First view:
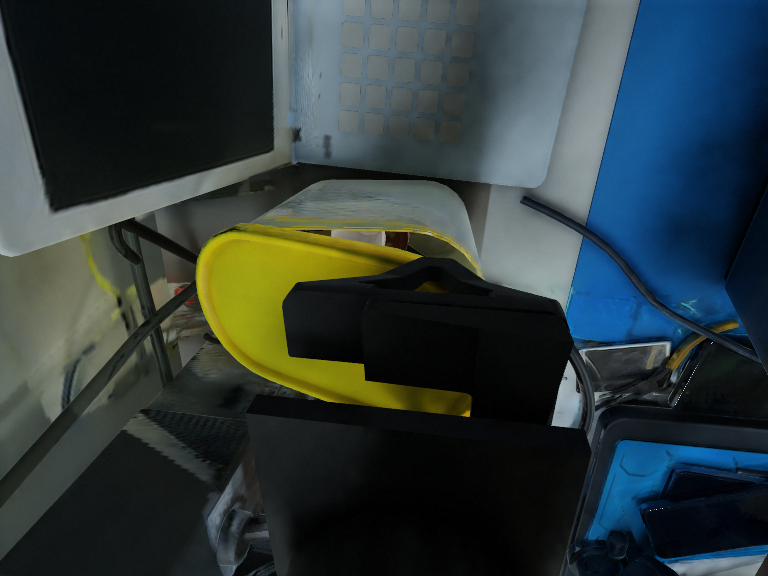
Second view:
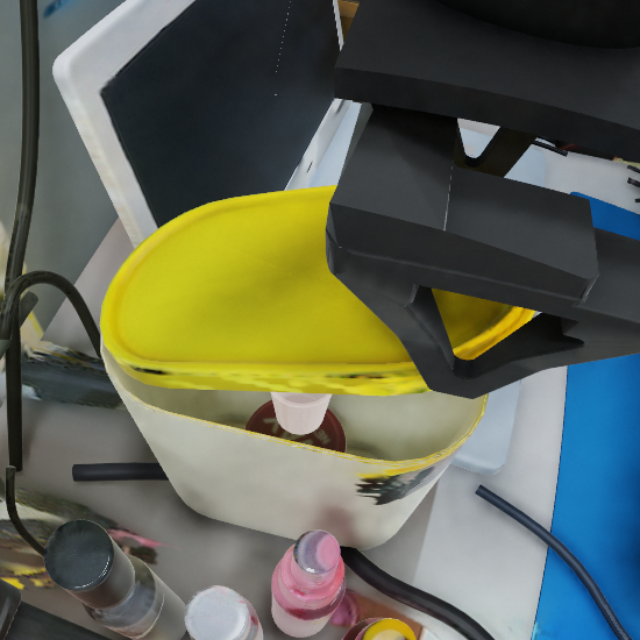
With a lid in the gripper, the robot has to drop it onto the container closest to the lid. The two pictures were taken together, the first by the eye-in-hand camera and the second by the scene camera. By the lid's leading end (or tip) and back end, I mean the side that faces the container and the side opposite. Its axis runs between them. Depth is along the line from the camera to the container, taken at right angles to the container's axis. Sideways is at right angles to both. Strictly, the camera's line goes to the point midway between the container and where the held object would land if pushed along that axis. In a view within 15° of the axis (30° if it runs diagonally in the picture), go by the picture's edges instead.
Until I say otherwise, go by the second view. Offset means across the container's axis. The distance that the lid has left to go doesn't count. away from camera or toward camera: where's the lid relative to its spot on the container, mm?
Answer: away from camera, 3.8 mm

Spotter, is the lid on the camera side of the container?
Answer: No

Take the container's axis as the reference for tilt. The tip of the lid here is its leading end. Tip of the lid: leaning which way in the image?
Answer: Right

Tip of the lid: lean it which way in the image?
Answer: Left

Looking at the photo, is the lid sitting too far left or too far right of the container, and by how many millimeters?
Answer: Too far right, 2.6 mm

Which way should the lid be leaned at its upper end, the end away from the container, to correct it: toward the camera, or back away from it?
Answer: Toward the camera

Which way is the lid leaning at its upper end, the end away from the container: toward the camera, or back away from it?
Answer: Back away from it
